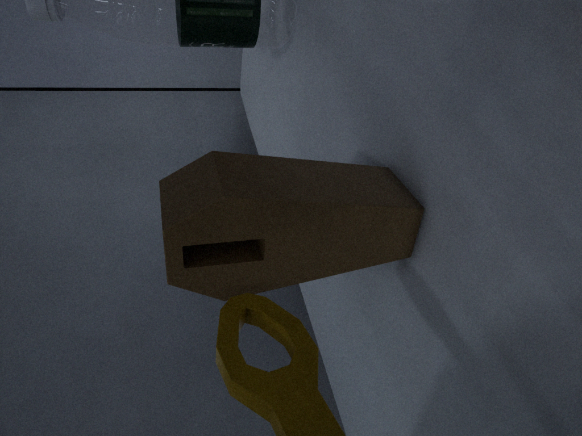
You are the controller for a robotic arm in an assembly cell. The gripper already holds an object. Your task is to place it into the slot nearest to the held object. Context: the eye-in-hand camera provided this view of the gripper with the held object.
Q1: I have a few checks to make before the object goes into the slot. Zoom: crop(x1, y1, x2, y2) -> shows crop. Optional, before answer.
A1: crop(100, 196, 340, 436)
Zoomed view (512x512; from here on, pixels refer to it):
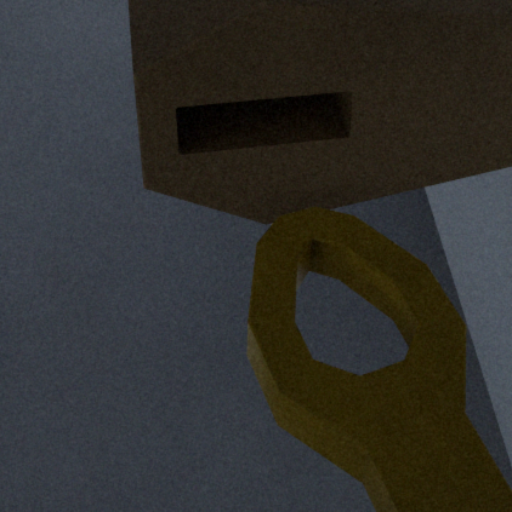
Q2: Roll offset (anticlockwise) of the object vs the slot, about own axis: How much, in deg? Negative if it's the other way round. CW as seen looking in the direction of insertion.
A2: -1
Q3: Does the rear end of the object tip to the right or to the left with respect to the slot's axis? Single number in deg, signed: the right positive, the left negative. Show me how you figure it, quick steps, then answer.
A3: Leading end at (295, 227)
30 mm back along its center line: (377, 379)
If it were straight, that would be at (333, 384)
The difference has a component of 45.0 px to the right
At about 7.49 px/mm, that's 45.0 / 7.49 = 6.0 mm
Its rear end leans asin(6.0 / 30) = 12° that way, so its leading end points to the left
Final answer: 12
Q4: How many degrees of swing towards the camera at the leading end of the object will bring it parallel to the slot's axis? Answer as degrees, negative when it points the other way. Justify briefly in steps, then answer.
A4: If it were straight, the object would be seen about 45° from end-on
It's seen about 51° from end-on
Its rear end leans 51 - 45 = 6° further from the camera, so its leading end points nearer to the camera
Final answer: -6
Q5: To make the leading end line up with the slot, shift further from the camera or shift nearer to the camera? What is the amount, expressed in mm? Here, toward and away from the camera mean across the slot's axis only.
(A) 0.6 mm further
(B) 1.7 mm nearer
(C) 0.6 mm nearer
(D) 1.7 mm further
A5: B
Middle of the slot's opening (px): (266, 122)
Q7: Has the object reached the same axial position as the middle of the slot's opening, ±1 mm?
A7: No
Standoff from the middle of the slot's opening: 25.0 mm
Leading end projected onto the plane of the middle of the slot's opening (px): (271, 129)
